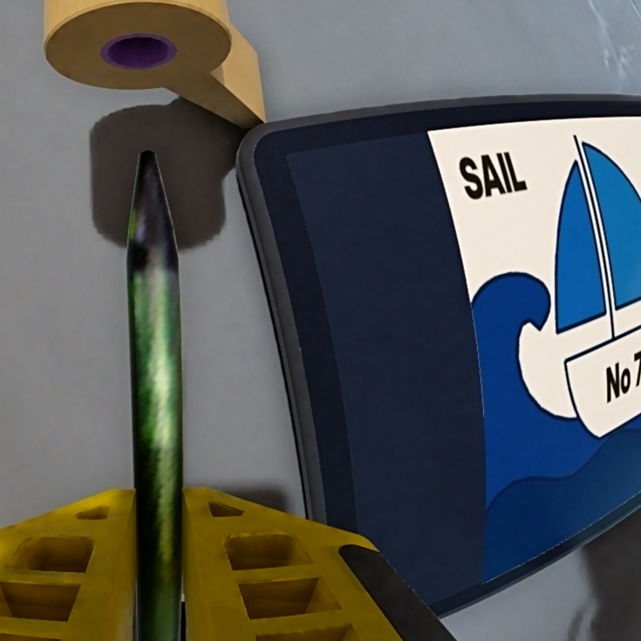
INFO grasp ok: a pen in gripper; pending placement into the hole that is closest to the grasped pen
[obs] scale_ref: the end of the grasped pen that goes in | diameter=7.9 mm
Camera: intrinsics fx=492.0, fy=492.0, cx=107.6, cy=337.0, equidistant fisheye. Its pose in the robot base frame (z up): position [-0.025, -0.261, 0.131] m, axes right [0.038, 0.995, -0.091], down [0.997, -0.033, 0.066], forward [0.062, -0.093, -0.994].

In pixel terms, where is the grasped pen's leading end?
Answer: (146, 148)
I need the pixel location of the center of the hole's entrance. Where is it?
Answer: (138, 52)
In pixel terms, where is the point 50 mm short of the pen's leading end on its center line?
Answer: (158, 420)
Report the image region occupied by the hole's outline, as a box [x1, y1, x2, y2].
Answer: [107, 37, 169, 66]
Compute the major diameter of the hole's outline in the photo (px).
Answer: 62 px
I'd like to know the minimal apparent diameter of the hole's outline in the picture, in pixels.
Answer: 29 px
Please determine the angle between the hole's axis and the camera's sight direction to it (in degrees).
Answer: 60.6°
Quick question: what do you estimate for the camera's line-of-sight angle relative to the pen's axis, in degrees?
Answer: 71.8°
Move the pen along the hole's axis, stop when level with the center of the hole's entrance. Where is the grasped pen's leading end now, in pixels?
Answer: (141, 59)
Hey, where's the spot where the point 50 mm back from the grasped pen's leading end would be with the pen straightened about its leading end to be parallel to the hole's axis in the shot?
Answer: (157, 420)
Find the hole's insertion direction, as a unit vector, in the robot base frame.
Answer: [-1.00, 0.00, 0.00]
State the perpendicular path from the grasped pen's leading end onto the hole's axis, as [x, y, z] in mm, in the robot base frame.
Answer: [0.0, -0.4, 3.1]
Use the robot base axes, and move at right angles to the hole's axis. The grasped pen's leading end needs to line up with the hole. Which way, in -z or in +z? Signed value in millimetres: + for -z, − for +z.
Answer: -3.1
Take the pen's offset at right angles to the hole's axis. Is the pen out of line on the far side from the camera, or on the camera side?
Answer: On the far side from the camera, 3.1 mm.
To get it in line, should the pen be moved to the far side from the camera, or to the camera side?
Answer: To the camera side, 3.1 mm.
